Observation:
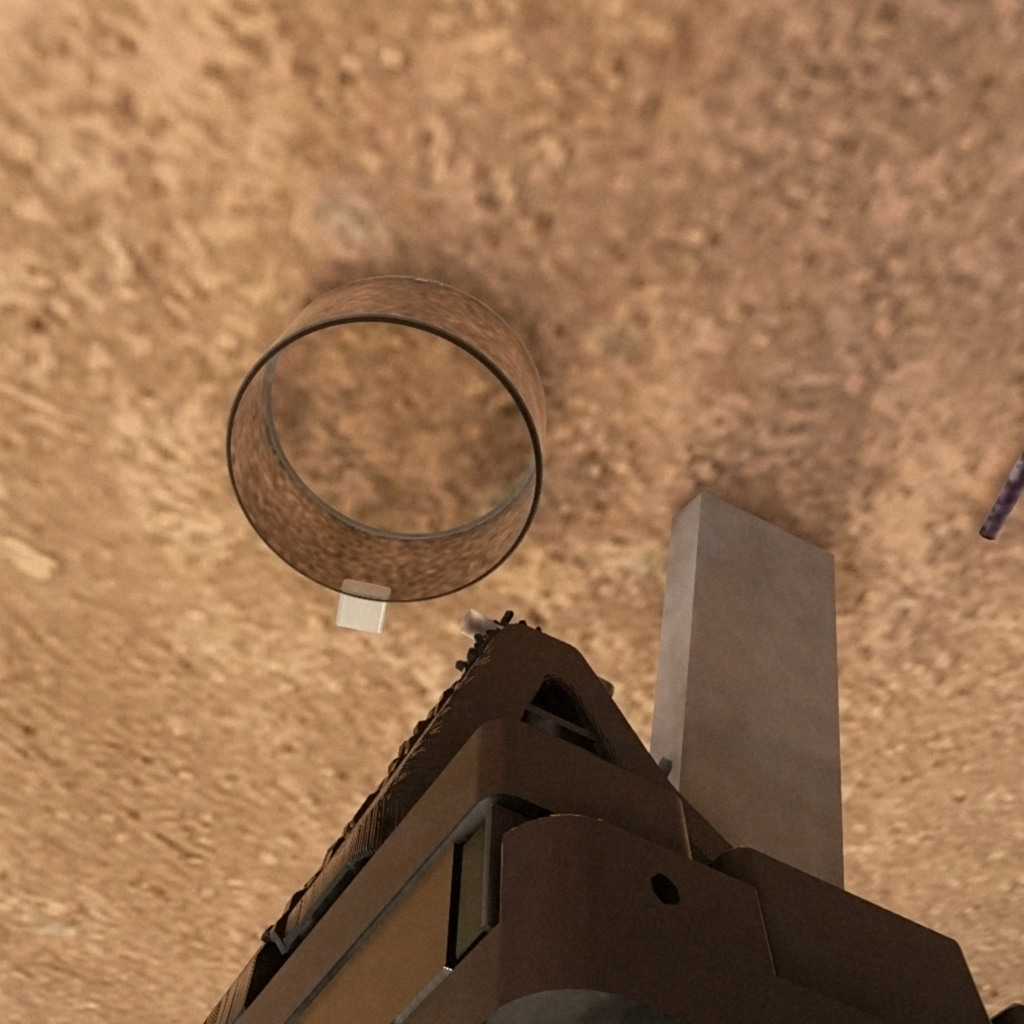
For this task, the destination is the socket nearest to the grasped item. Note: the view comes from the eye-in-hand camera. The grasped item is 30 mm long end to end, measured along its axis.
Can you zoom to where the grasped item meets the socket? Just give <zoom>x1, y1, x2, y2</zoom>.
<zoom>590, 620, 760, 790</zoom>
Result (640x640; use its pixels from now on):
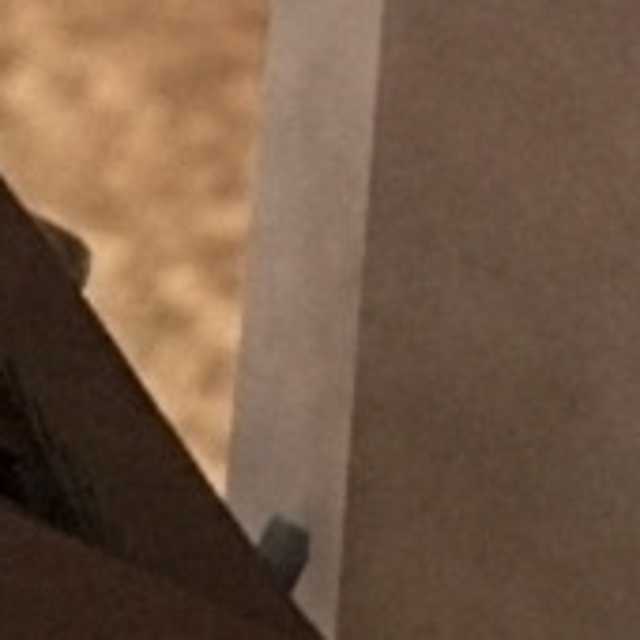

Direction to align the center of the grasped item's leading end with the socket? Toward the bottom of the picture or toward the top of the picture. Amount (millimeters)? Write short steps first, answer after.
Leading end at (69, 283), socket at (279, 558)
Gap along the axis ≈ 14.6 mm
Pushed straight in, it lands at (326, 390)
Its miss has a component of 173.7 px toward the top of the picture
Scale that way ≈ 21.05 px/mm
Offset = 173.7 / 21.05 = 8.3 mm
=> down, 8.3 mm

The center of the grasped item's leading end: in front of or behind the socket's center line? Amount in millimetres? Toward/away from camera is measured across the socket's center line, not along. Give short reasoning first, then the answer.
Leading end at (69, 283), socket at (279, 558)
Gap along the axis ≈ 14.6 mm
Pushed straight in, it lands at (326, 390)
Its miss has a component of 13.1 px away from the viewer
Scale that way ≈ 10.15 px/mm
Offset = 13.1 / 10.15 = 1.3 mm
=> behind, 1.3 mm

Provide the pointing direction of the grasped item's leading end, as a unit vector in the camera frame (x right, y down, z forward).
[0.85, 0.48, 0.23]

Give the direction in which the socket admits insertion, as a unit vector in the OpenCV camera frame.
[0.88, 0.40, 0.26]

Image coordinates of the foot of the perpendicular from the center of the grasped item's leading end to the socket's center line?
(17, 454)
